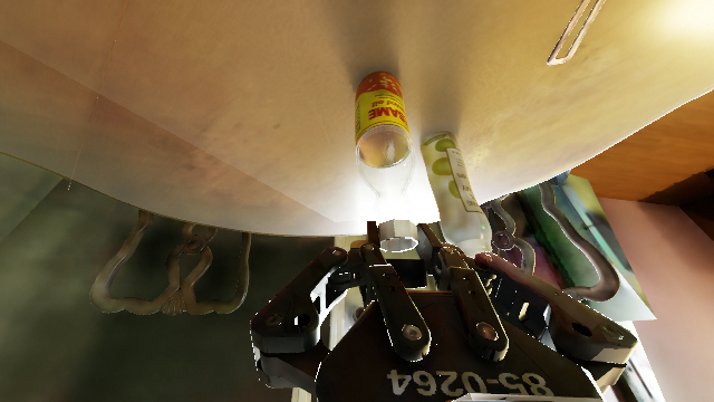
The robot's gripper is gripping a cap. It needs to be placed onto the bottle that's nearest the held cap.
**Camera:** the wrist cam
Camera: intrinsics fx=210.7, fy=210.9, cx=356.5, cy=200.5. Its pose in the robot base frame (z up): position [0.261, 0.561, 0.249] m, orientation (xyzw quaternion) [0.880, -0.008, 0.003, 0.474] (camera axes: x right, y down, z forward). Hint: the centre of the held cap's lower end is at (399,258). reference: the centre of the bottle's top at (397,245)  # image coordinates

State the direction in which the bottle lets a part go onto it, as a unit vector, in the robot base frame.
[0.00, 0.00, -1.00]
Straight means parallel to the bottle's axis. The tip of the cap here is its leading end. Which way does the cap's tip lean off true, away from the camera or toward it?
Toward
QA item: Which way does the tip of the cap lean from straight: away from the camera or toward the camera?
The tip leans 17.4° toward the camera.
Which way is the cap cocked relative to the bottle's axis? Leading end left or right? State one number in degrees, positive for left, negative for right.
-5.1
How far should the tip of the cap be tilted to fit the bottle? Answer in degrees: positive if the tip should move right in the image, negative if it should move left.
-5.1°
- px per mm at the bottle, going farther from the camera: 0.5
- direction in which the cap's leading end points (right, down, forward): [0.01, -0.96, 0.26]
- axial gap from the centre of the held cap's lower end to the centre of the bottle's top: 10.1 mm
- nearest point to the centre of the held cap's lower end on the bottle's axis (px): (399,258)
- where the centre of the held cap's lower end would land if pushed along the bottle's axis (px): (397,245)
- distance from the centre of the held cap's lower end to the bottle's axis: 0.3 mm
